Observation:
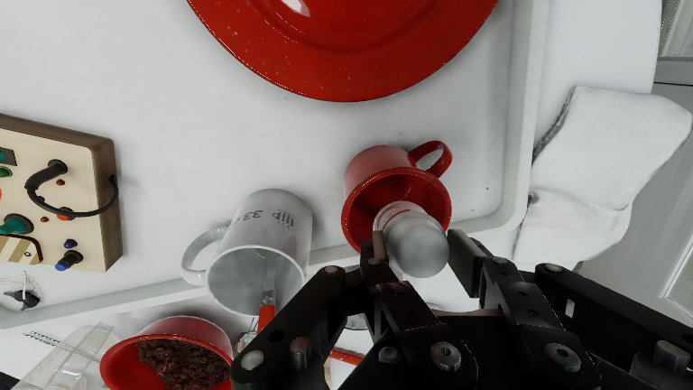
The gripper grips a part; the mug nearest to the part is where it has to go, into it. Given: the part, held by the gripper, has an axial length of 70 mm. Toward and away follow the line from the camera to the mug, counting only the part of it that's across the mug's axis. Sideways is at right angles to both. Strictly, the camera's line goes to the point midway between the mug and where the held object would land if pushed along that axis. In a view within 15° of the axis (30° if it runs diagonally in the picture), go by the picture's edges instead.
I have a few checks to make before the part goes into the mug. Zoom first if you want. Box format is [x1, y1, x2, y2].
[210, 100, 500, 390]
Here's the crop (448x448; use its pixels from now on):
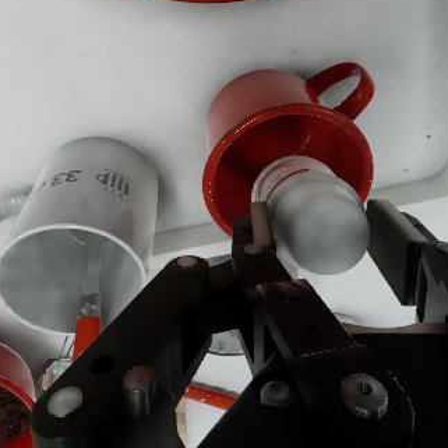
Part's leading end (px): [296, 200]
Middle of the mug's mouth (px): [289, 186]
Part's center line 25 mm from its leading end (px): [305, 210]
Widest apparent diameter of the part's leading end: 91 px
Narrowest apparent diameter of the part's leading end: 89 px
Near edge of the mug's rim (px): [261, 121]
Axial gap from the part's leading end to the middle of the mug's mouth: 14 mm
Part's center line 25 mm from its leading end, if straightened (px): [310, 232]
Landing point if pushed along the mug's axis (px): [290, 185]

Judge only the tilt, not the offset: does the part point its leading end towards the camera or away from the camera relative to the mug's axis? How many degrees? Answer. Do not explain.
25° away

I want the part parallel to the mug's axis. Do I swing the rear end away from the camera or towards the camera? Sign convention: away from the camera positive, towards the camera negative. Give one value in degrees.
25
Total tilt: 25°
